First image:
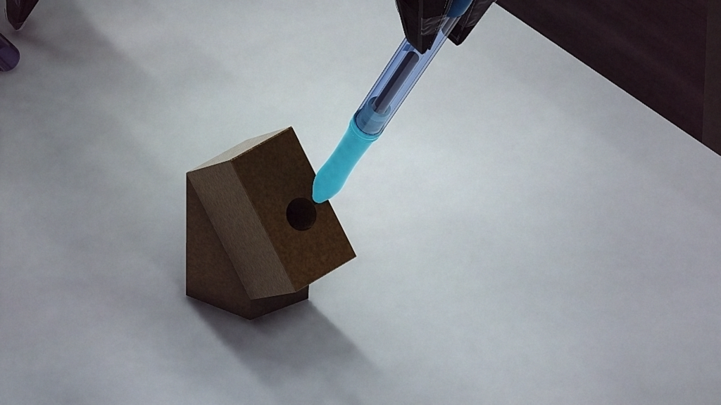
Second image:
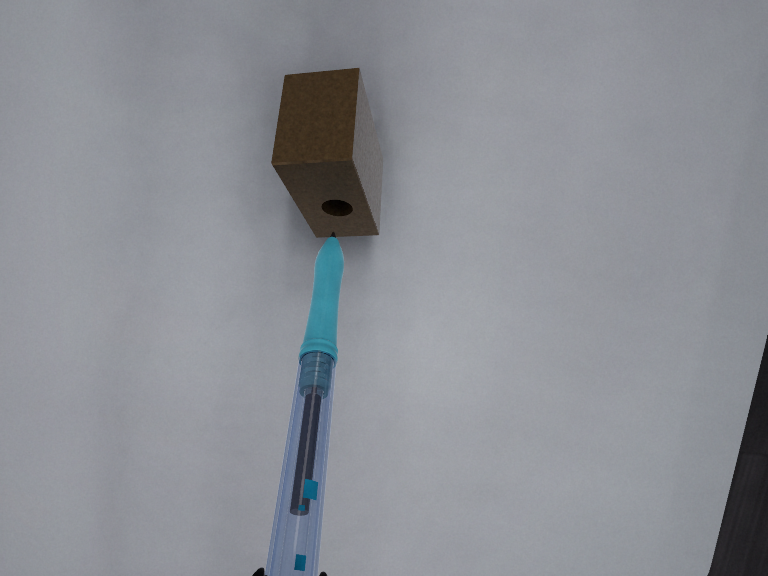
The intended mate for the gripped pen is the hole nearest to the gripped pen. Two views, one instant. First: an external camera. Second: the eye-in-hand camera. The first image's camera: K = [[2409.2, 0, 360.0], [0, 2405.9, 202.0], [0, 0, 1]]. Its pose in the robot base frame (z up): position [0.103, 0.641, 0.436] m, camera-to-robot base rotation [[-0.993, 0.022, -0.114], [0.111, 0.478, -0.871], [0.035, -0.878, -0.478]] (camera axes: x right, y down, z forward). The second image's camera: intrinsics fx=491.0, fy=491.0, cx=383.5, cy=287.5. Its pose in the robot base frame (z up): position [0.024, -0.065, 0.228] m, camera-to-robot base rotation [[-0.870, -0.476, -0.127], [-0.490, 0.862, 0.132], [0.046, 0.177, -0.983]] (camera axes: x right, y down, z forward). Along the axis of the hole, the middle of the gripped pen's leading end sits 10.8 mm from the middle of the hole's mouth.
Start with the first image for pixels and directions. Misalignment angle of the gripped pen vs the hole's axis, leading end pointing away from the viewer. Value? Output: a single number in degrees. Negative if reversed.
0
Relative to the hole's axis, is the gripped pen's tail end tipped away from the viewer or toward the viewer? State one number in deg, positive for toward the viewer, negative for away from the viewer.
0
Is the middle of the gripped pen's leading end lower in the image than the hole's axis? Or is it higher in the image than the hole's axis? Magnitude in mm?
higher, 2.1 mm
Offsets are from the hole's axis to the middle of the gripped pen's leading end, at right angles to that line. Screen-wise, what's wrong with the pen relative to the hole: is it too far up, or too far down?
It's too far up on the screen.
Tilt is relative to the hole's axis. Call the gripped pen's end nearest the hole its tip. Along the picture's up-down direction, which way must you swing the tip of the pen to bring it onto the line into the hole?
Upward
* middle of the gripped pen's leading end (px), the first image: (313, 204)
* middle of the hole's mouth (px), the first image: (301, 214)
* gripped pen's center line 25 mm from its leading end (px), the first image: (337, 168)
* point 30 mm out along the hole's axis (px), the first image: (342, 204)
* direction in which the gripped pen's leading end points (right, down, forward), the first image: [-0.33, 0.47, 0.82]
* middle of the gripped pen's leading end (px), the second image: (333, 232)
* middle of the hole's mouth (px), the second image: (337, 208)
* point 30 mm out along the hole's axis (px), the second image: (330, 285)
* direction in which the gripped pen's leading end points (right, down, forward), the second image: [0.01, -0.71, 0.70]
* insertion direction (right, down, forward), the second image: [0.04, -0.93, 0.37]
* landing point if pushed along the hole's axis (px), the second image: (336, 205)
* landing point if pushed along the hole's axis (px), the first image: (298, 208)
